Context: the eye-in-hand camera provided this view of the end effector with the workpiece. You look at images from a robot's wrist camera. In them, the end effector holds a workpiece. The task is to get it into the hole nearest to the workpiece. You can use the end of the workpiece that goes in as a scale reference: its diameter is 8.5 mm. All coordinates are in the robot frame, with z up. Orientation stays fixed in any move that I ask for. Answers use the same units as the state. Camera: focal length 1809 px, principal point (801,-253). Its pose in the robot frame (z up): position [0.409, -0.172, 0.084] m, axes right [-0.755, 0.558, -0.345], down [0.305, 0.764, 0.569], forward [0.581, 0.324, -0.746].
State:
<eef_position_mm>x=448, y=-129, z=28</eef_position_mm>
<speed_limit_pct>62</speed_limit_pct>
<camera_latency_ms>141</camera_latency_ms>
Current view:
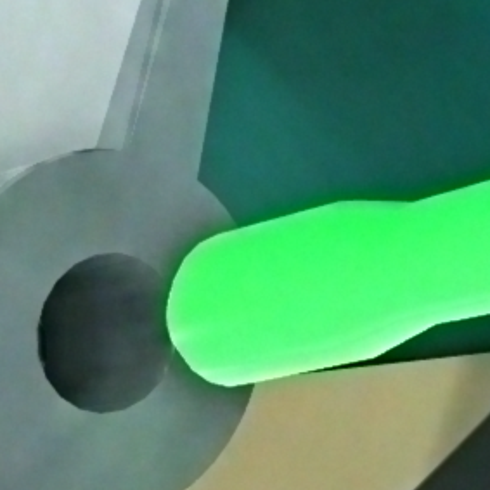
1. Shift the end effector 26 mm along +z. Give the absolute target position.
x=448, y=-129, z=54
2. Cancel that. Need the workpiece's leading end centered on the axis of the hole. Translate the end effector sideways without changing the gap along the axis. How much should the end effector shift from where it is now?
x=0, y=0, z=0
